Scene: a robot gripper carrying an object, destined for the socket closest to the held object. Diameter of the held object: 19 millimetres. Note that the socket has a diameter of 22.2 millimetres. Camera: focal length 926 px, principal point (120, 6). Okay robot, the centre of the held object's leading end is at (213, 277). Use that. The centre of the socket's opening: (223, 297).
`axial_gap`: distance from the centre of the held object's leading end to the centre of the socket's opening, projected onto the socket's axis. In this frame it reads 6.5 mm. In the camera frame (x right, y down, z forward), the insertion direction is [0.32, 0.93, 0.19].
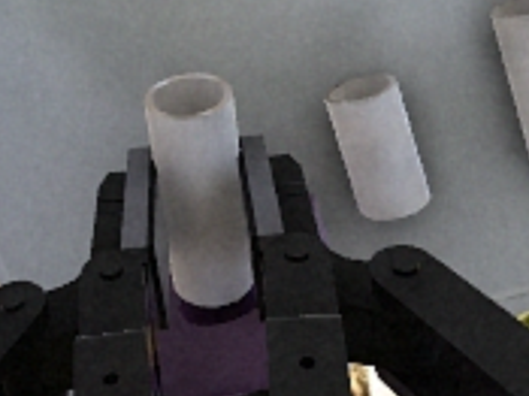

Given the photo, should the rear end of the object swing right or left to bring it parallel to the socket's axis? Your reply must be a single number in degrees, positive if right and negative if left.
-9

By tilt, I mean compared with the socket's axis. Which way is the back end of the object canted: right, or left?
It's canted right.
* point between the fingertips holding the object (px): (201, 192)

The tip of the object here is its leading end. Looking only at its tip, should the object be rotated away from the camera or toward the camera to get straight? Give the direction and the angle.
Toward the camera, 13°

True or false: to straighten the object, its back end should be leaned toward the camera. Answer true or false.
false

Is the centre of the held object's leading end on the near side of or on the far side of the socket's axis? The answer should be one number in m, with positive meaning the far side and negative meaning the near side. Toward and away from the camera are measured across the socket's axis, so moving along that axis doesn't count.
-0.002
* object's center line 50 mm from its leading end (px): (187, 95)
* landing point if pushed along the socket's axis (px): (221, 301)
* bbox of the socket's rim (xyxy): [178, 271, 268, 325]
